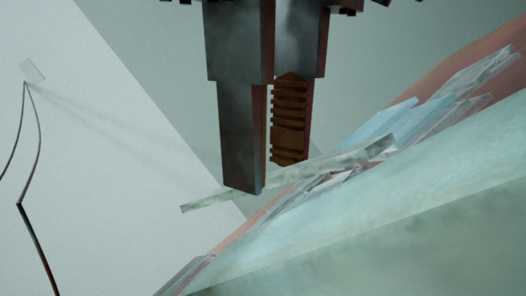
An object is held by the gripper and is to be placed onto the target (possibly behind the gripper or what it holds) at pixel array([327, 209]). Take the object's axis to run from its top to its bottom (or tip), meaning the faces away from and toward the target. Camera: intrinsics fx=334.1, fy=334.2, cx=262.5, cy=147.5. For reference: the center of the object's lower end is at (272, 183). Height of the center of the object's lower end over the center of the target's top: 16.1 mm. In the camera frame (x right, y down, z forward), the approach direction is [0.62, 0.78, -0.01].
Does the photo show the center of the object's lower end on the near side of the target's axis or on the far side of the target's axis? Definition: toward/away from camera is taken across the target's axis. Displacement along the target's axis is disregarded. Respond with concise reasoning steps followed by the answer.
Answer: Bottom at (272, 183), target at (327, 209)
Gap along the axis ≈ 16.1 mm
Pushed straight on, it lands at (296, 214)
Its miss has a component of 15.6 px to the far side
Scale that way ≈ 0.61 px/mm
Offset = 15.6 / 0.61 = 25.6 mm
So: Far side
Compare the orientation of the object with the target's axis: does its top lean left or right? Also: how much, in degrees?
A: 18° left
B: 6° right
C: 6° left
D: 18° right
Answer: D
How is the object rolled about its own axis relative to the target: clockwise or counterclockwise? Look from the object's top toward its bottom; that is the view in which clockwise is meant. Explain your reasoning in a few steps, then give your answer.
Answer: Across its bottom, its midline runs from (201, 204) to (384, 150)
Matched to the target, that would run from (208, 200) to (378, 154)
So it's rolled about 6° counterclockwise
So: Counterclockwise
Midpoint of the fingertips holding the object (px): (268, 174)
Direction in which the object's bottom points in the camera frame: [0.36, 0.93, -0.01]
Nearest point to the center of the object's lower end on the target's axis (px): (297, 172)
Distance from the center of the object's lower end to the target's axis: 27.4 mm
